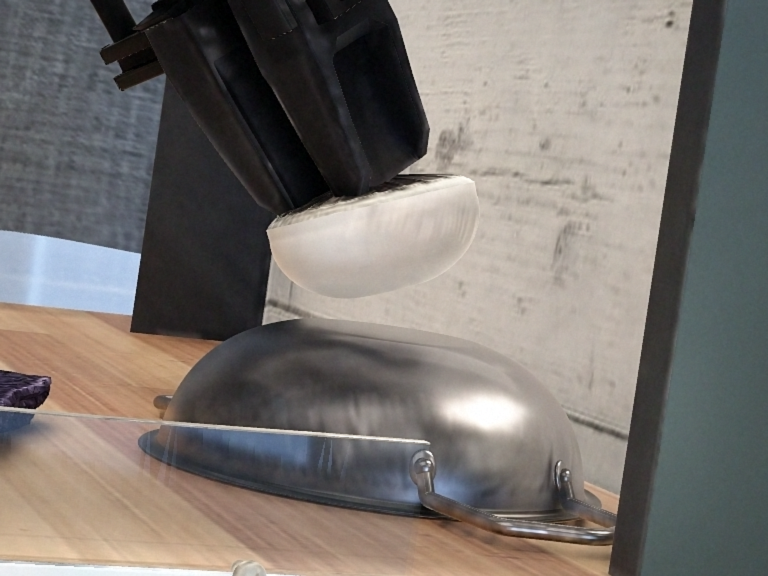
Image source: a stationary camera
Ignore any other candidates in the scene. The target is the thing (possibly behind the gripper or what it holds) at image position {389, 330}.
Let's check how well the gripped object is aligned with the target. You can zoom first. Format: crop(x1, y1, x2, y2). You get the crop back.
crop(190, 20, 610, 440)
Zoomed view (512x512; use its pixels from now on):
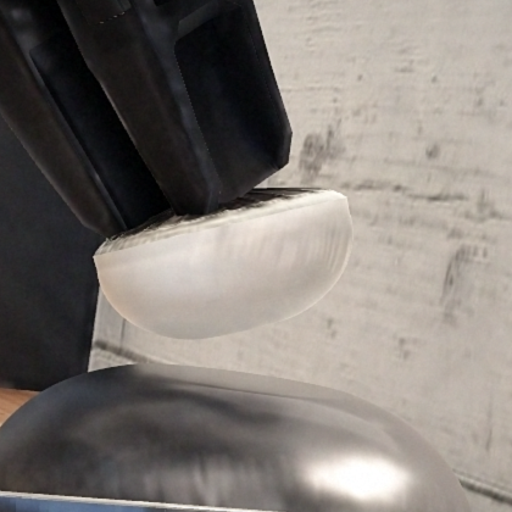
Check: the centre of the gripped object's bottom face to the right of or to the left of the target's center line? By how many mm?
left, 1 mm
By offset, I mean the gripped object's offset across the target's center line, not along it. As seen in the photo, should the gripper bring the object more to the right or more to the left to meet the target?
It should bring it more to the right.
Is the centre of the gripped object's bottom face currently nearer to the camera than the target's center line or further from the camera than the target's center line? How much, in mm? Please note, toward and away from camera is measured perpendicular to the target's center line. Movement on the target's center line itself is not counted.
Unclear from this view: probably between 9 mm nearer and 3 mm further. I'd look again from closer, or from another side.
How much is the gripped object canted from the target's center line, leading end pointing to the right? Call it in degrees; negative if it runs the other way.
20
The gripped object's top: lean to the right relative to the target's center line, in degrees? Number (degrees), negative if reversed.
-20
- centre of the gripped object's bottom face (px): (242, 330)
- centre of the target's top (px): (243, 378)
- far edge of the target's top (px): (244, 369)
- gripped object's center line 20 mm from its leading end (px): (217, 217)
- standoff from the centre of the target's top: 8 mm
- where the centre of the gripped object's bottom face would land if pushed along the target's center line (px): (235, 377)
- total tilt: 20 degrees
